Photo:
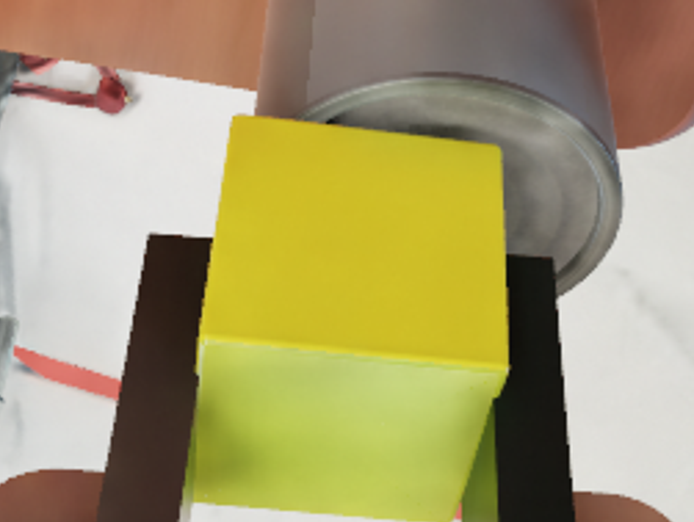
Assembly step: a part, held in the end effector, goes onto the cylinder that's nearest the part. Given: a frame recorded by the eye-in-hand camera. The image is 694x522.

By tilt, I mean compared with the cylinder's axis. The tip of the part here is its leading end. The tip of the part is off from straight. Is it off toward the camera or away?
toward
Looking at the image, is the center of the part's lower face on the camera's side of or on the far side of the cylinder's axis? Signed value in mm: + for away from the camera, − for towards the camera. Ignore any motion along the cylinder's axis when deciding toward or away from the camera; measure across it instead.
-0.7
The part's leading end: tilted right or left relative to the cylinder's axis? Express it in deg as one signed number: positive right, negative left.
0.7
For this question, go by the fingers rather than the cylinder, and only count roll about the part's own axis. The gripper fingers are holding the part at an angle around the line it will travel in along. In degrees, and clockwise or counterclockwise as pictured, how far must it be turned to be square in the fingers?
2.2 degrees, counterclockwise
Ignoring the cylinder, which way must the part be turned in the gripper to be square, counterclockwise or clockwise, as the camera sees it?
It must be turned counterclockwise in the gripper.
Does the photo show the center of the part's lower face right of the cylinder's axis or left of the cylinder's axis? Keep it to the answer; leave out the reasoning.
Left
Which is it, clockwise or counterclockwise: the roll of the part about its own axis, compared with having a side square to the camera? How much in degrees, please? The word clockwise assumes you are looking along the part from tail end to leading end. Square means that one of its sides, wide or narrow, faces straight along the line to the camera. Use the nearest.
Clockwise, 5.2 degrees
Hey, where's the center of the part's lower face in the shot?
(350,215)
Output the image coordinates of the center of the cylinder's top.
(433,211)
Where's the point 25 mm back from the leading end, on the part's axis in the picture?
(338,408)
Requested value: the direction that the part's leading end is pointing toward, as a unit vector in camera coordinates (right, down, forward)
[0.00, -0.70, 0.71]
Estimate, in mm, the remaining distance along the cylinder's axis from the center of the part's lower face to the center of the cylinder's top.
1.4 mm
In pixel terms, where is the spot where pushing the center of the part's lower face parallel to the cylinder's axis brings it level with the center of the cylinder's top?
(350,206)
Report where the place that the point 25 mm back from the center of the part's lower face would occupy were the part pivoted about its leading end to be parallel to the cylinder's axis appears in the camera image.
(341,404)
